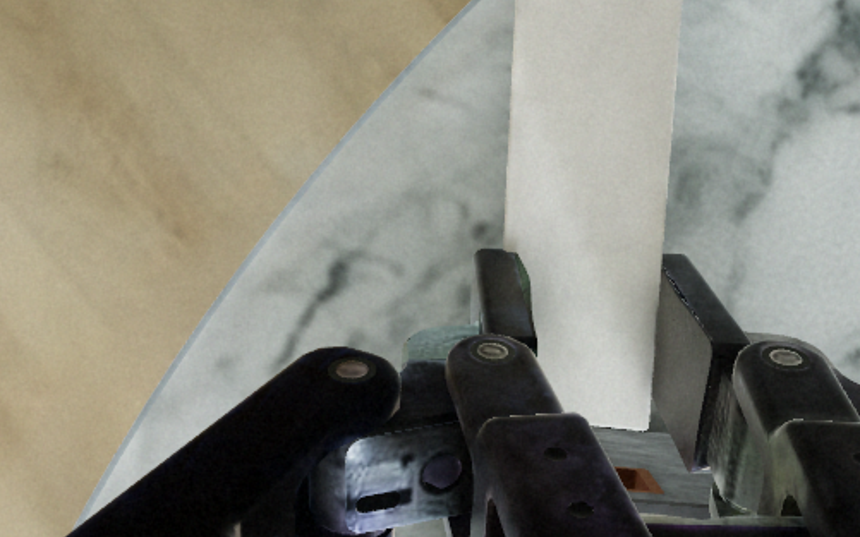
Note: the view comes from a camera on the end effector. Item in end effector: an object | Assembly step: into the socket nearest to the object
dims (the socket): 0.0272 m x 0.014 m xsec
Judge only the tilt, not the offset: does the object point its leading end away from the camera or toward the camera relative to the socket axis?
away

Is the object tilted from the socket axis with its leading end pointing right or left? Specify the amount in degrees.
1° right

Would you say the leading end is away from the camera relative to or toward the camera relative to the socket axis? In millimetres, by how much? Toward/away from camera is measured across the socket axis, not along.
7.0 mm toward

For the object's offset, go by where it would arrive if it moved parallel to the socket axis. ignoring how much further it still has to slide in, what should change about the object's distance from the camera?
make it farther

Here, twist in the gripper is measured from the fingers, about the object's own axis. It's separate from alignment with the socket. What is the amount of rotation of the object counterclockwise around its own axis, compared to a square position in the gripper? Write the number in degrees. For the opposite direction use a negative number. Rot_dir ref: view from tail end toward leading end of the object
-15

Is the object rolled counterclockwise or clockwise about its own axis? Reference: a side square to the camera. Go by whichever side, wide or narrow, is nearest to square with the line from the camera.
clockwise

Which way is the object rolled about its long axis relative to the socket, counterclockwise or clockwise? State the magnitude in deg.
11° clockwise
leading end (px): (572, 412)
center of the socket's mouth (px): (570, 474)
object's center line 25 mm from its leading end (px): (581, 276)
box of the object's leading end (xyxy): [494, 395, 648, 432]
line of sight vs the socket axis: 75°
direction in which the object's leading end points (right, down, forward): [-0.04, 0.98, 0.17]
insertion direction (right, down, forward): [-0.07, 0.99, 0.07]
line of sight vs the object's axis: 72°
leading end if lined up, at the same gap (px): (576, 405)
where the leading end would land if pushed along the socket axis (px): (566, 484)
